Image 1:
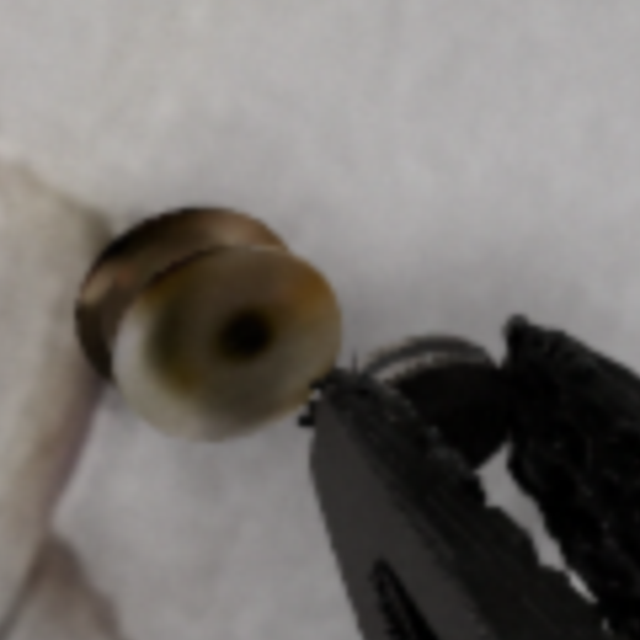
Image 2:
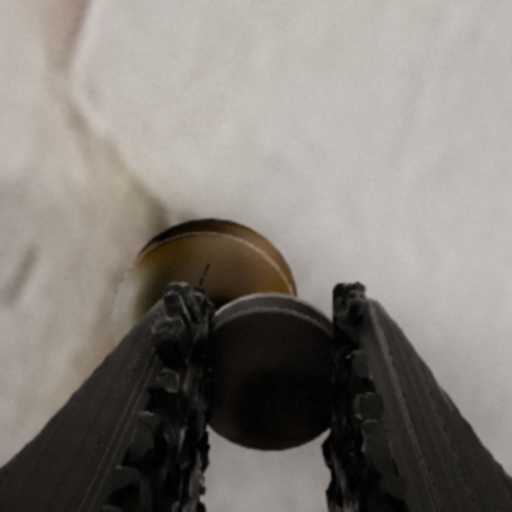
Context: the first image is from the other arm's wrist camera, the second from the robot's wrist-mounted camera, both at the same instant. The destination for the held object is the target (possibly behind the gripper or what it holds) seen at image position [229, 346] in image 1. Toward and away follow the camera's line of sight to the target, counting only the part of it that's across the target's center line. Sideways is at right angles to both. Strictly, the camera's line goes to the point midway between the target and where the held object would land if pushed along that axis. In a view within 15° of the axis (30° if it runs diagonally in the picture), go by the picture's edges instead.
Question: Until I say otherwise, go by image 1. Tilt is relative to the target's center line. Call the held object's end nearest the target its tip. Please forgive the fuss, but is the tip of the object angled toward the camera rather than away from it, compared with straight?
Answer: Yes
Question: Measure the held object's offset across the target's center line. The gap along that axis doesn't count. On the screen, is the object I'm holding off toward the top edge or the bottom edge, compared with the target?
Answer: top
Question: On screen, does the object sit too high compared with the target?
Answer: Yes
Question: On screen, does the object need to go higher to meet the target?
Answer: No
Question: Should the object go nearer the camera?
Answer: Yes
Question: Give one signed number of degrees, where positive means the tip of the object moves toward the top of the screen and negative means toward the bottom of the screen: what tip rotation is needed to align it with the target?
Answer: -5
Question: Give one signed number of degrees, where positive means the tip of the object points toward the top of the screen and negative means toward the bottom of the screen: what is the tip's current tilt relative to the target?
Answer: 5
